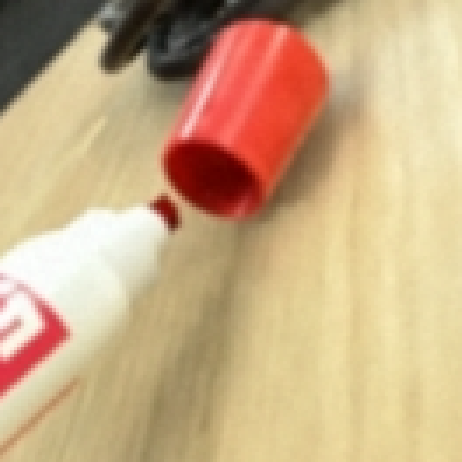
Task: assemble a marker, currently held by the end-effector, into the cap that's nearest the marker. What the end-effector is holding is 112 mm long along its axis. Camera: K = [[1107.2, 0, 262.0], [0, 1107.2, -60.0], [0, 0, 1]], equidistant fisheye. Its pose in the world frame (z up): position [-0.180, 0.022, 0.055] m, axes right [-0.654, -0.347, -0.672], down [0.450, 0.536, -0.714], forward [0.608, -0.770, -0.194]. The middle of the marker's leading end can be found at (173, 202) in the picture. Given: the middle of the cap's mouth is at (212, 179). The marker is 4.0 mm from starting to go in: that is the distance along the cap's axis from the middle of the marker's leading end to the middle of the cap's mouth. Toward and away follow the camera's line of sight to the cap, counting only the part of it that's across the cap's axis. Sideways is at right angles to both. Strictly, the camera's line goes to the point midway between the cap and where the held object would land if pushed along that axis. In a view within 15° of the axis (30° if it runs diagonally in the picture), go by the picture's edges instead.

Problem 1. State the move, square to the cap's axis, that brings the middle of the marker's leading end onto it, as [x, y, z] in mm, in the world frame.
[-4.0, 0.0, -1.5]
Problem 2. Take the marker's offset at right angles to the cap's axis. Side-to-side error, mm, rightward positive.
-3.0 mm
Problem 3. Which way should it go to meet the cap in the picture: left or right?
Right
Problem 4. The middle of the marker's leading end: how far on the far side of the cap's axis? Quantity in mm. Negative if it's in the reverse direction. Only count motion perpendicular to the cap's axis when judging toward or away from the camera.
3.1
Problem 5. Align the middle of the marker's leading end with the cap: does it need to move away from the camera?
no
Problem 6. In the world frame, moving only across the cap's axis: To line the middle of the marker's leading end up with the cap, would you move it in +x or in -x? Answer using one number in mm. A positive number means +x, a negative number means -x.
-4.0
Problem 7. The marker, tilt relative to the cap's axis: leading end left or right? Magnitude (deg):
right, 14°
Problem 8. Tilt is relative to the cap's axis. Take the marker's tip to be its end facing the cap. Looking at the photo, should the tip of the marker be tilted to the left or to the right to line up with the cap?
To the left.
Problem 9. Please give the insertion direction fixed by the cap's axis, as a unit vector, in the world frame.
[0.00, -1.00, 0.00]
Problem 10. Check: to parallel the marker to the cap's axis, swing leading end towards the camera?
yes
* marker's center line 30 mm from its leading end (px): (23, 327)
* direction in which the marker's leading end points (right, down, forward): [0.52, -0.32, 0.79]
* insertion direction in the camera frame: [0.35, -0.53, 0.77]
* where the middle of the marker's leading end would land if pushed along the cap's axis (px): (185, 181)
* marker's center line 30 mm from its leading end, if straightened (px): (70, 378)
